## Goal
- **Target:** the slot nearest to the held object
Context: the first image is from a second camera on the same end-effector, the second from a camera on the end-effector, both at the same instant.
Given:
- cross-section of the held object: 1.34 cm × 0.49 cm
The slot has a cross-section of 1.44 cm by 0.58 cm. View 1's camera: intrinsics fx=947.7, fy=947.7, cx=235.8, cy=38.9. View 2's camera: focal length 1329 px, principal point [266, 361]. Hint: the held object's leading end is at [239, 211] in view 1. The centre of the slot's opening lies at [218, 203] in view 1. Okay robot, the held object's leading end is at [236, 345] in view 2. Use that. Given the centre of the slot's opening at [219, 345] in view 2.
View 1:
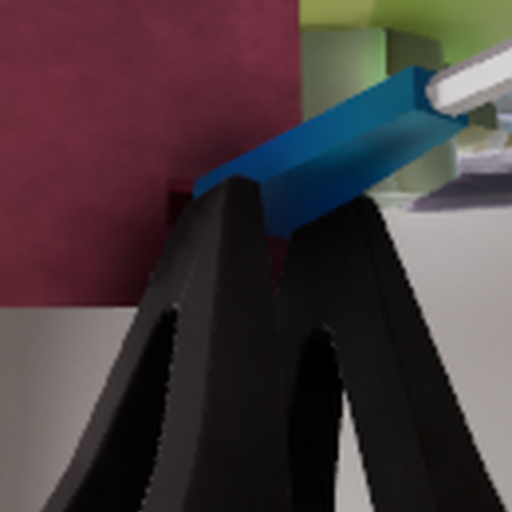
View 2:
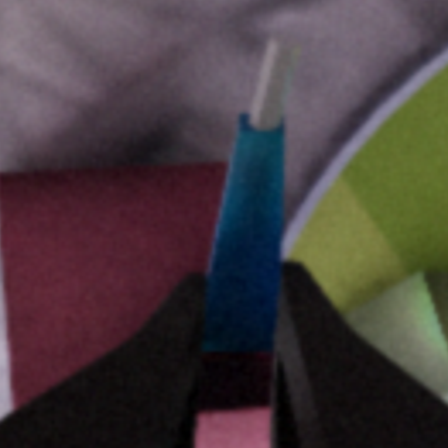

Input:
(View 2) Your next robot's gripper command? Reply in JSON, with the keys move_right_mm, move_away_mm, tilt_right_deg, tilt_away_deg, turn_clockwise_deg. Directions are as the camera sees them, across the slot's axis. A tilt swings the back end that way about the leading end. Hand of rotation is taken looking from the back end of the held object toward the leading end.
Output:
{"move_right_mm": -2.8, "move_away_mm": 0.2, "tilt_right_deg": 0, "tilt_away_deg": -13, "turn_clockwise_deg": -12}
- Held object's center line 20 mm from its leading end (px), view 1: [328, 162]
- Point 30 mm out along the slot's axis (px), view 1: [351, 182]
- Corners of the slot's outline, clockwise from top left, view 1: [167, 178], [266, 184], [266, 228], [166, 225]
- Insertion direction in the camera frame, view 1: [-0.47, 0.22, 0.86]
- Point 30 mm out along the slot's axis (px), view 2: [235, 212]
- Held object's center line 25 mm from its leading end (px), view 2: [253, 212]
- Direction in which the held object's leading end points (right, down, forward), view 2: [-0.12, 0.77, 0.63]
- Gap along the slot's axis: 0.08 cm
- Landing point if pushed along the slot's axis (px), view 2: [236, 348]
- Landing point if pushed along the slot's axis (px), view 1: [236, 211]
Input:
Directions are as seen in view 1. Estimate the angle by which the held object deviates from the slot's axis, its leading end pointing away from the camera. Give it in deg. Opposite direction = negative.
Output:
-5
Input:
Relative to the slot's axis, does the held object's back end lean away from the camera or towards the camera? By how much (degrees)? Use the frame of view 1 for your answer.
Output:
5 deg away
